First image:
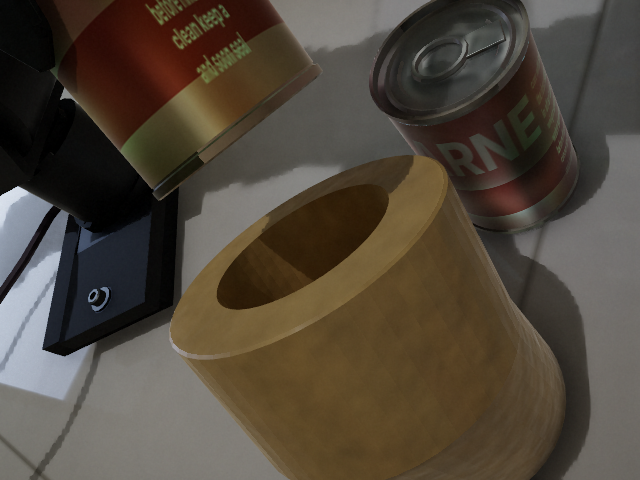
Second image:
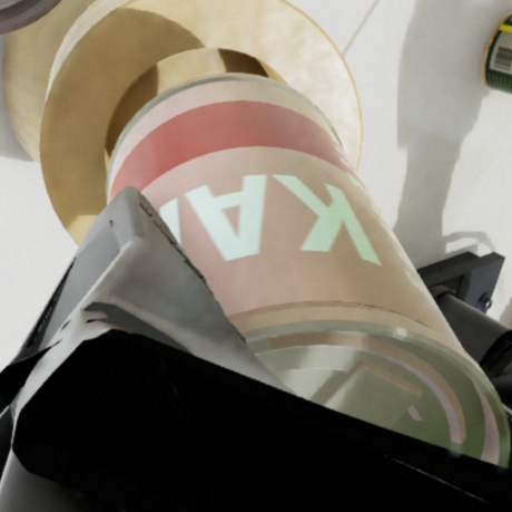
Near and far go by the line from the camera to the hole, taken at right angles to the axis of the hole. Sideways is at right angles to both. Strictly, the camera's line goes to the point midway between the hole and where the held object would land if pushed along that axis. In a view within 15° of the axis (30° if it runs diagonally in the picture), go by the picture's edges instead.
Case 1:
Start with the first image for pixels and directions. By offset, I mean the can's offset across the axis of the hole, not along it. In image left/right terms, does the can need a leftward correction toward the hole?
Yes
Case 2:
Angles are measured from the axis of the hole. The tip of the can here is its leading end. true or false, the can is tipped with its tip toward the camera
true
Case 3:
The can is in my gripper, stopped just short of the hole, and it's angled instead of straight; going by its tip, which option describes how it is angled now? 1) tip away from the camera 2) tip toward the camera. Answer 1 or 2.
2
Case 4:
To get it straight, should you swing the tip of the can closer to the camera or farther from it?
farther
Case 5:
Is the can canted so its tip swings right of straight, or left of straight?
Right
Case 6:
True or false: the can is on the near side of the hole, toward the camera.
False
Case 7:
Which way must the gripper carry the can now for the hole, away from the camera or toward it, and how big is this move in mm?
Toward the camera, 1.0 mm.
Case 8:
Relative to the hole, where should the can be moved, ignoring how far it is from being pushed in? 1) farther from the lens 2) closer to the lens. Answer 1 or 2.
2
